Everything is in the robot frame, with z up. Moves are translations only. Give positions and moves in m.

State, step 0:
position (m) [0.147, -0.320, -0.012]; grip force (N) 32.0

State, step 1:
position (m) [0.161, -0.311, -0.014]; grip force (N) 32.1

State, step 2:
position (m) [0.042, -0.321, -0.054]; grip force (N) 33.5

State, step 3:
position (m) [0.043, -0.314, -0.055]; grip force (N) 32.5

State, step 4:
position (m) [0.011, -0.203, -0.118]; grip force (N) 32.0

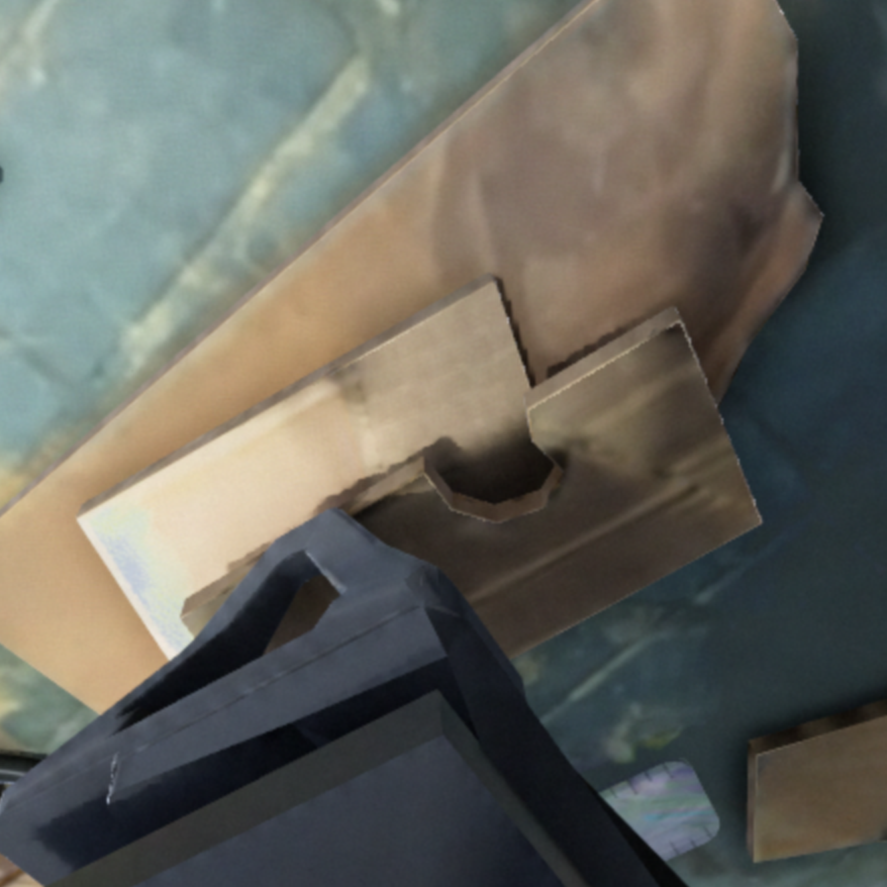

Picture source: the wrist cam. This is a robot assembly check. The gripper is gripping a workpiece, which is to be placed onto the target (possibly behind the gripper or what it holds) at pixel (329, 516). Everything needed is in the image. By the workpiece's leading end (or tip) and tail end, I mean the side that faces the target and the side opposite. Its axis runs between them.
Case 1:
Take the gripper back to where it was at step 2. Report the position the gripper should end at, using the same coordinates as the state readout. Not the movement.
[0.042, -0.321, -0.054]
